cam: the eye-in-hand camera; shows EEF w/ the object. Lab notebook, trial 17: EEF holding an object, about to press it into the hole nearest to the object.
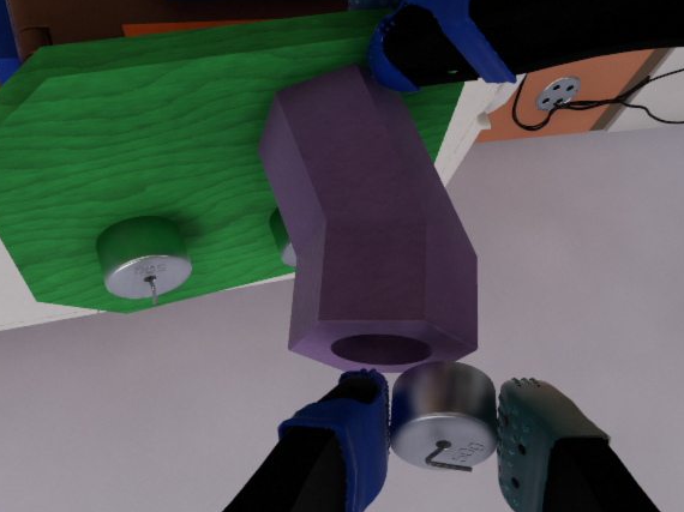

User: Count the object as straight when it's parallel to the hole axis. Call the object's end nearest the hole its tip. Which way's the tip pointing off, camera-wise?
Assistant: Away from the camera.
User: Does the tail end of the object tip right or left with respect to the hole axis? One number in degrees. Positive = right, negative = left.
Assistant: -0.7
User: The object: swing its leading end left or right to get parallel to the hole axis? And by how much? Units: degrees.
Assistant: 0.7° left
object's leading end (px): (443, 390)
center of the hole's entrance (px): (382, 350)
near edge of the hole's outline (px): (380, 334)
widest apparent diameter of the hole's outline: 103 px
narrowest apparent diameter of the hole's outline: 31 px
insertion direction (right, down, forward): [0.02, -0.92, 0.39]
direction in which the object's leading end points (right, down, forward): [0.02, -0.72, 0.69]
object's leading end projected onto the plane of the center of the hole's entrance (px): (444, 349)
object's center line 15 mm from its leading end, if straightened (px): (443, 454)
